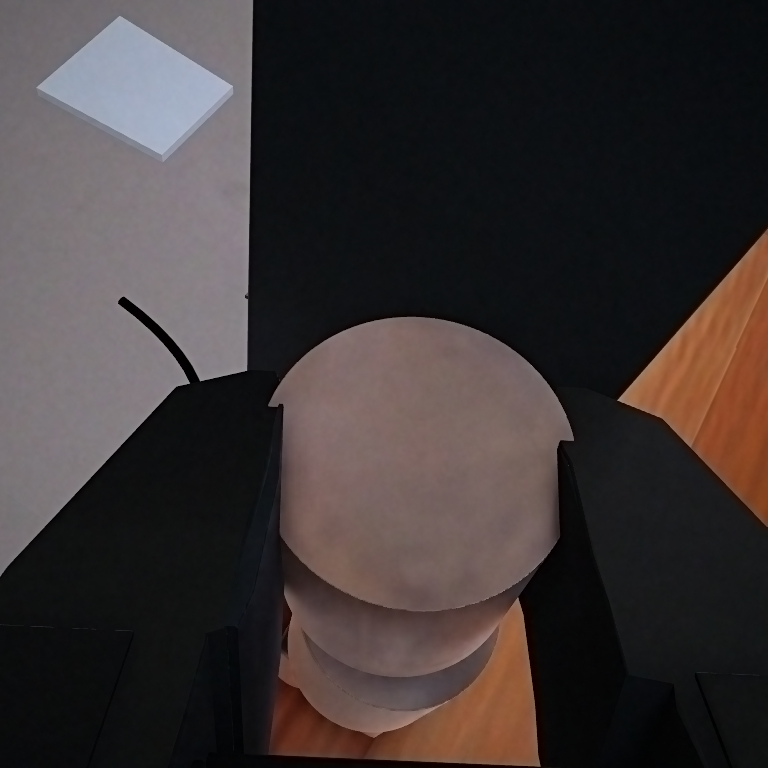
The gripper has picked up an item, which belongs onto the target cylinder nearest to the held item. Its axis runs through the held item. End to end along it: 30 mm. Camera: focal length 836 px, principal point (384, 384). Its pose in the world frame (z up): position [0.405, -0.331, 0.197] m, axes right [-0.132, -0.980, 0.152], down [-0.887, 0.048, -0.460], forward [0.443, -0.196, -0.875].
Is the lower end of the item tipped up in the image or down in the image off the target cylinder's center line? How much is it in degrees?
down, 1 degree

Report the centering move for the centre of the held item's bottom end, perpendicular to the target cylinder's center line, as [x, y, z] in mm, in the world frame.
[-1.4, -3.9, 0.0]
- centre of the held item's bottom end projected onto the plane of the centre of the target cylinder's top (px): (373, 594)

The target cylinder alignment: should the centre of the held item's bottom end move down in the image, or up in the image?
down

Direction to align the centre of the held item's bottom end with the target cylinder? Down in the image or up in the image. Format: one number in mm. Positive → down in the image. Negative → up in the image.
0.9
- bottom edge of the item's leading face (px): (398, 677)

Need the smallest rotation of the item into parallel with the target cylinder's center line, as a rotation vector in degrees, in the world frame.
[6, -2, 0]

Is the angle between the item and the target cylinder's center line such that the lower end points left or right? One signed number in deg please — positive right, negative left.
6

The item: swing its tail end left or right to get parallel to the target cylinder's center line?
right
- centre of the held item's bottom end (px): (397, 553)
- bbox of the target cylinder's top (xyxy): [298, 504, 501, 712]

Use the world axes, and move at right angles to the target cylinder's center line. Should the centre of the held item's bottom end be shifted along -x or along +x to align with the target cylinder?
-x
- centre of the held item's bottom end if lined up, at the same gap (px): (430, 562)
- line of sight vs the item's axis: 18 degrees

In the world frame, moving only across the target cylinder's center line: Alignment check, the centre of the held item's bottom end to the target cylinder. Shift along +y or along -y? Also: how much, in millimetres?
-y, 3.9 mm
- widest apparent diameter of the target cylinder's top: 211 px
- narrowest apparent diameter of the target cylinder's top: 199 px
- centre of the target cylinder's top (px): (401, 602)
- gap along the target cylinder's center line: 20.8 mm

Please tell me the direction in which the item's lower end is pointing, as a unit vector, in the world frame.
[-0.04, -0.10, -0.99]
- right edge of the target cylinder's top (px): (501, 605)
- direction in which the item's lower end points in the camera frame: [-0.05, 0.48, 0.87]
